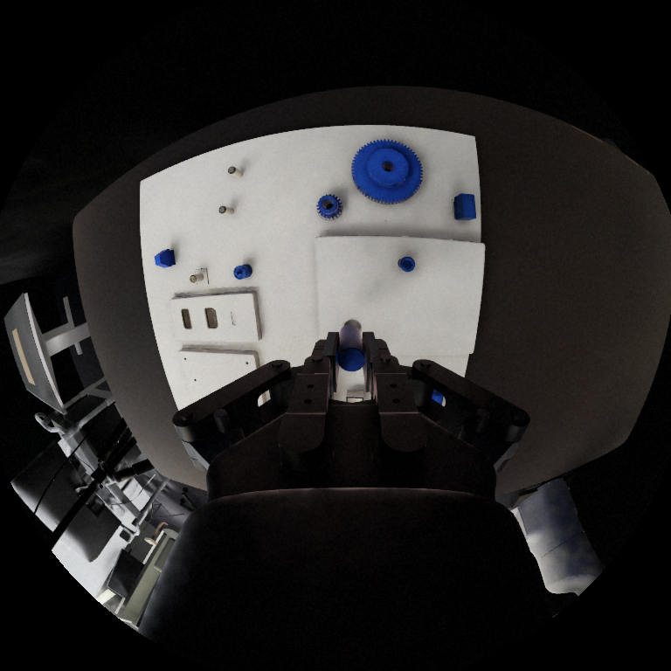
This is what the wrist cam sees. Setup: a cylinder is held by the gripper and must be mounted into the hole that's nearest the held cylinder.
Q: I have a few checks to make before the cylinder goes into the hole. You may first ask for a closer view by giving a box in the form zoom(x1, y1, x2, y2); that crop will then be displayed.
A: zoom(290, 270, 400, 380)
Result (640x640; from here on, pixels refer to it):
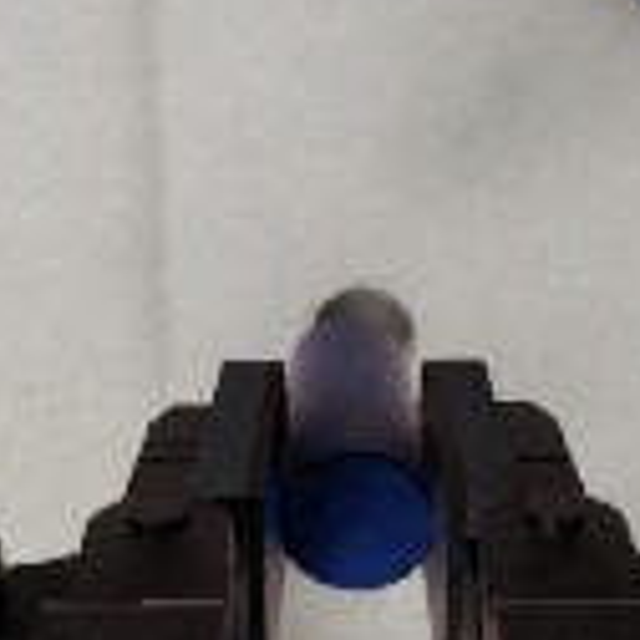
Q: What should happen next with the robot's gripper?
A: Swing the cylinder's back end 4 deg left and 2 deg farther from the camera, pivoting on its leading end. Move the cylinder 1 mm right and 6 mm farther from the camera. Then guide it straight in.
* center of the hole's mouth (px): (362, 339)
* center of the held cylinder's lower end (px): (349, 372)
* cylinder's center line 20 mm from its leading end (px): (352, 423)
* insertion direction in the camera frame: [0.11, -0.34, 0.93]
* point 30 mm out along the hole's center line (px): (352, 409)
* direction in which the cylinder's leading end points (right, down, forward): [0.04, -0.31, 0.95]
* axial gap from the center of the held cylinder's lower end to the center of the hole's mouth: 33 mm
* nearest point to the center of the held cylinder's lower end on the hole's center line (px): (351, 416)
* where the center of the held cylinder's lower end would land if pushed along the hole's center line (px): (361, 300)
